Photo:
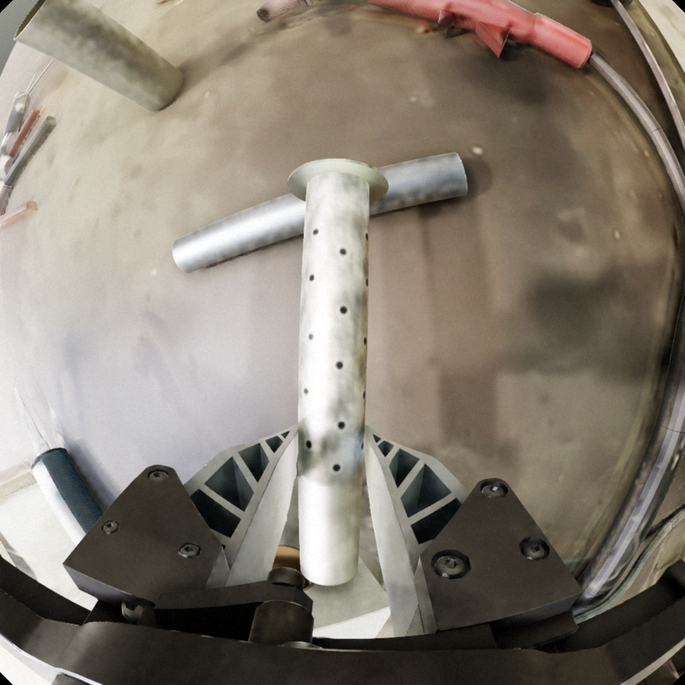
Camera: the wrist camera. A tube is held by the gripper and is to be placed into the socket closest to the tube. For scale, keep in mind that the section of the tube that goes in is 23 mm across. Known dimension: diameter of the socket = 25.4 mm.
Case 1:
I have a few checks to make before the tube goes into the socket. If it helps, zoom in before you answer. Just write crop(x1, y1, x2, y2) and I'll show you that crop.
crop(140, 350, 440, 650)
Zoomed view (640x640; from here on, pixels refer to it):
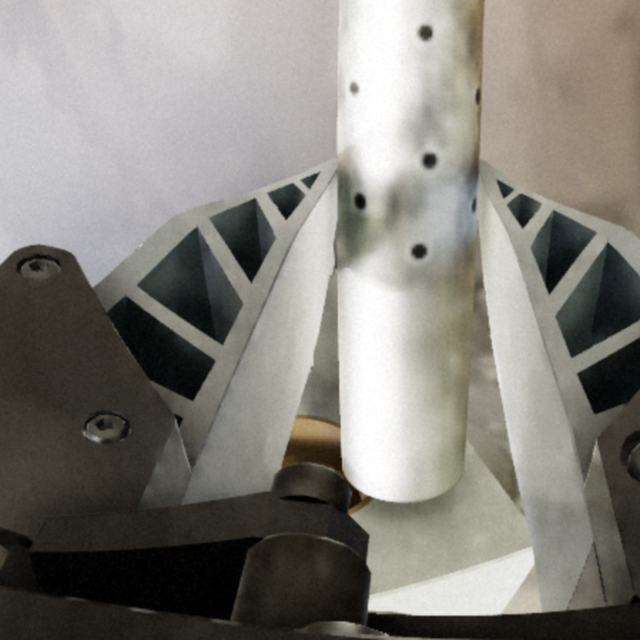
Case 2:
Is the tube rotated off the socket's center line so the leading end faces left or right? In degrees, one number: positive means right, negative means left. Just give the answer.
12.9
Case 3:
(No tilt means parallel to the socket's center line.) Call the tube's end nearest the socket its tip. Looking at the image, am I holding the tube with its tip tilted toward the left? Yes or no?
No
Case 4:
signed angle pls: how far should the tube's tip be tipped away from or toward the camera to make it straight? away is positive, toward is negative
+9.1°
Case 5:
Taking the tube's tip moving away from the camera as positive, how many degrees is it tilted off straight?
-9.1°
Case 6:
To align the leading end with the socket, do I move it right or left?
Left
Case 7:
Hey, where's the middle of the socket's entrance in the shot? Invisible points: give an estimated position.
[309, 464]
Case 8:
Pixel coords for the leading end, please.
[403, 465]
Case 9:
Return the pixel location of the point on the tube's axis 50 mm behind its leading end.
[406, 230]
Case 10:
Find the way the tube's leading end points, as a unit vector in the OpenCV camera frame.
[-0.03, 1.00, -0.01]
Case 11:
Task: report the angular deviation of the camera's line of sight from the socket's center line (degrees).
39.9°
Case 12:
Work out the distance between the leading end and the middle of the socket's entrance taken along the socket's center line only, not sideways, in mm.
5.1 mm
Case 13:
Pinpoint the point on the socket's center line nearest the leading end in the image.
[313, 448]
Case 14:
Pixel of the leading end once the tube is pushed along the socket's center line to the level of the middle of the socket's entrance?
[397, 481]
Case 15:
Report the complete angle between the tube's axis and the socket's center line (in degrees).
15.8°
